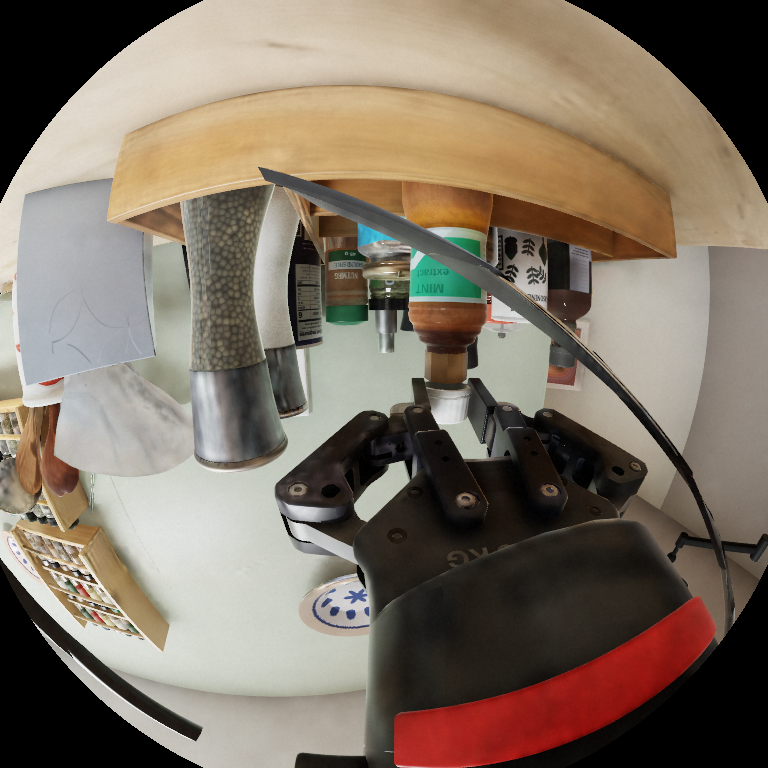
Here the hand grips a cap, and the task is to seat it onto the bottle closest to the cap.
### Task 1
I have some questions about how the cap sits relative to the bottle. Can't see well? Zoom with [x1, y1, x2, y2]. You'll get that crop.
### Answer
[380, 340, 480, 440]
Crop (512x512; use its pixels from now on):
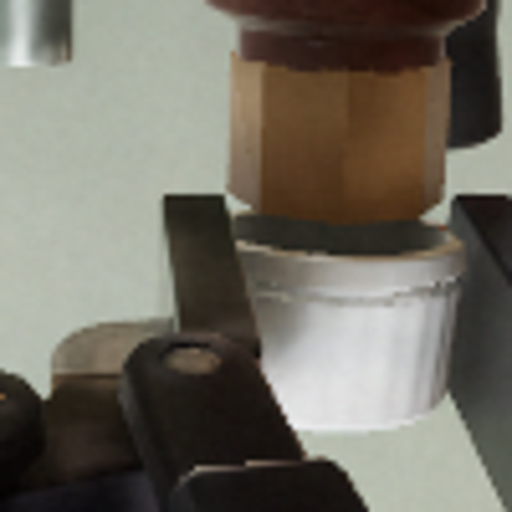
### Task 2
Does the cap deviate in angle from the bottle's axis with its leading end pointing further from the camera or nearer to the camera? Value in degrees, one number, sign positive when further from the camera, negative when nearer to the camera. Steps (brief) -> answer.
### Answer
Leading end at (334,230)
10 mm back along its center line: (329,317)
If it were straight, that would be at (330,315)
The difference has a component of 1.8 px nearer to the camera
At about 2.76 px/mm, that's 1.8 / 2.76 = 0.7 mm
Its back end leans asin(0.7 / 10) = 4° that way, so its leading end points further from the camera
Answer: 4
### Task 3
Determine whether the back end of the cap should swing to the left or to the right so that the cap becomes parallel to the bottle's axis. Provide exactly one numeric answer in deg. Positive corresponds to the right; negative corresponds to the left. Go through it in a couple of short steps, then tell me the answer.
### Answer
Leading end at (334,230)
10 mm back along its center line: (329,317)
If it were straight, that would be at (330,315)
The difference has a component of 0.3 px to the left
At about 8.75 px/mm, that's 0.3 / 8.75 = 0.0 mm
Its back end leans asin(0.0 / 10) = 0° that way
Answer: 0
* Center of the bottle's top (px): (335,196)
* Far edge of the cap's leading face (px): (335,206)
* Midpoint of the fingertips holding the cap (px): (327,273)
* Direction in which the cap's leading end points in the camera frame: [0.01, -0.98, -0.20]
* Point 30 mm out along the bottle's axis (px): (322,440)
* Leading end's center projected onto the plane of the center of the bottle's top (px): (335,203)
